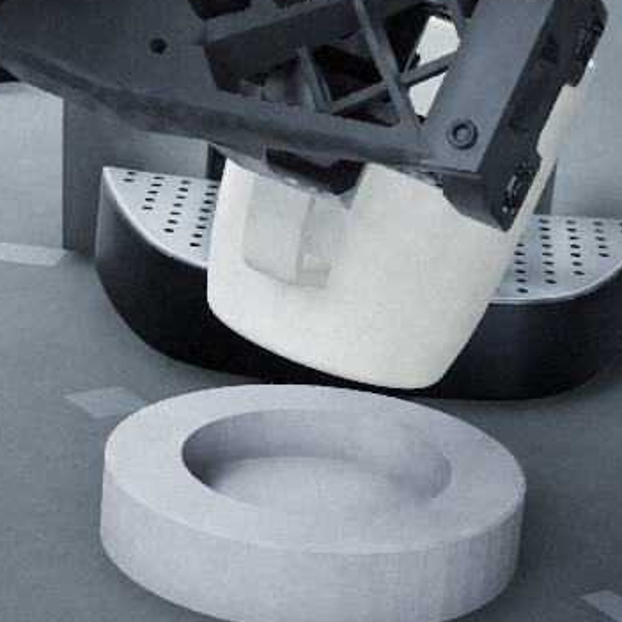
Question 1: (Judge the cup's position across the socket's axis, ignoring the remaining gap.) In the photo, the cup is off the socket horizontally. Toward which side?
The left side
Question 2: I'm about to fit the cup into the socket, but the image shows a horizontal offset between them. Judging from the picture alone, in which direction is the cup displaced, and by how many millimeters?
Left, 1.4 mm.
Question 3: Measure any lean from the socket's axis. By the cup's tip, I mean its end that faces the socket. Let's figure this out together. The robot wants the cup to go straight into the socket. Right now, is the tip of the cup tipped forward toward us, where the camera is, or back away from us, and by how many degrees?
Forward toward us, 6.7 degrees.
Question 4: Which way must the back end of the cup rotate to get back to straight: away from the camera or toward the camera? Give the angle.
Toward the camera, 6.7°
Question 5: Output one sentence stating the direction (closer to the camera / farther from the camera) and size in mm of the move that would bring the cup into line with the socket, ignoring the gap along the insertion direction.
Move it 19.7 mm farther from the camera.
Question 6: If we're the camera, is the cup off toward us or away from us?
toward us
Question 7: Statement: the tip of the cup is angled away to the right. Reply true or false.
false
